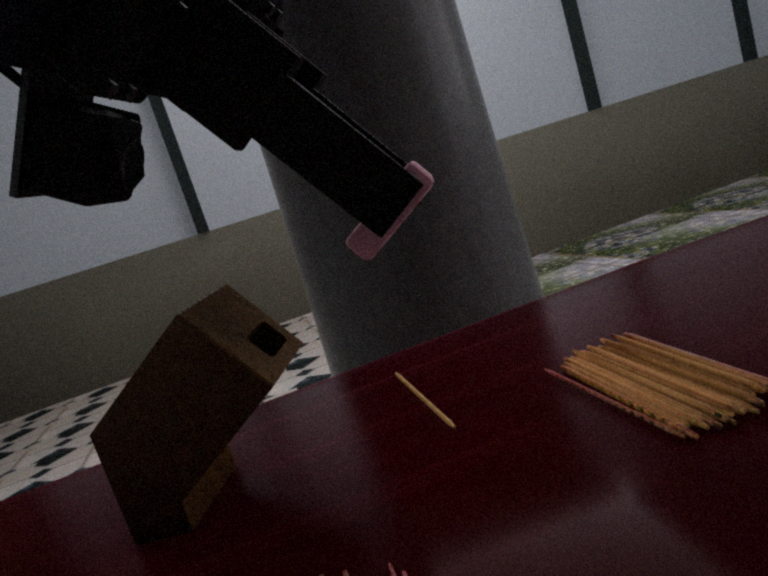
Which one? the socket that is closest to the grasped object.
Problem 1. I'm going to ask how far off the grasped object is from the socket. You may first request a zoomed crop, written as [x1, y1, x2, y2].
[170, 150, 500, 480]
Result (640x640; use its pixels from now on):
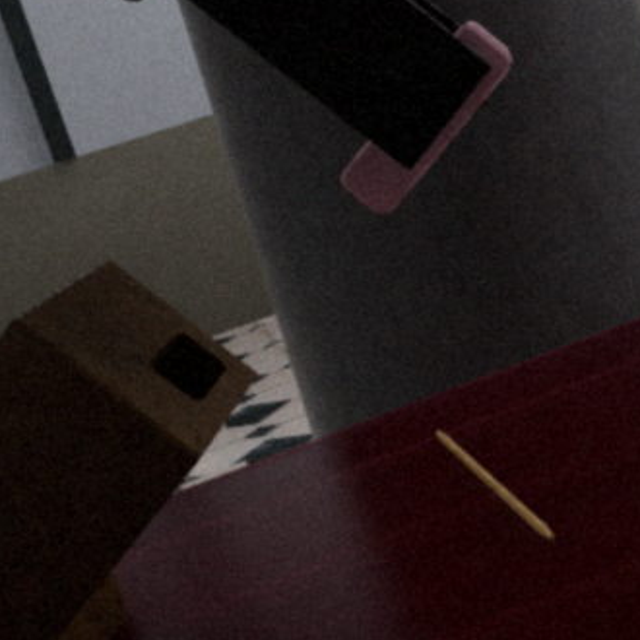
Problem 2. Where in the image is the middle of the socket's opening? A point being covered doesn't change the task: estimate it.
(189, 365)
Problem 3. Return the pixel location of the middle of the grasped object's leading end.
(365, 192)
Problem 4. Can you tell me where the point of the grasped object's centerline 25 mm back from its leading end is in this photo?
(487, 43)
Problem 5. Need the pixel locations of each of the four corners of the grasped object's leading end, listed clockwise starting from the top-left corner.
(348, 164), (393, 200), (383, 222), (334, 182)
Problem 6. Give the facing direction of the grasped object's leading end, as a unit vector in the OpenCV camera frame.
[-0.63, 0.74, 0.22]
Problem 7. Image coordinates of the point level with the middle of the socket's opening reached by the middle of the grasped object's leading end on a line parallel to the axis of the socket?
(216, 383)
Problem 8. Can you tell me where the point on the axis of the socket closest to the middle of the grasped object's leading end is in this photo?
(338, 172)
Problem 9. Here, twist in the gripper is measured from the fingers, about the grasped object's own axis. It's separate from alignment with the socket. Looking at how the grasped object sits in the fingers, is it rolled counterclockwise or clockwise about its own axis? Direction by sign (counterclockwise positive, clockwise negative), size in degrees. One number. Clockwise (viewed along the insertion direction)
2.3
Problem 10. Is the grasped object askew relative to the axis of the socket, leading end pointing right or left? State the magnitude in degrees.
Left, 1.3°
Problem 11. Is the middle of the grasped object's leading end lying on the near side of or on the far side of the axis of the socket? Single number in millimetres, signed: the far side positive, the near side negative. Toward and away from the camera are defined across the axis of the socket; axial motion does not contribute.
0
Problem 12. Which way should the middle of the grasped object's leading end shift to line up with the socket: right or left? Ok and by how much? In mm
Left, 4 mm
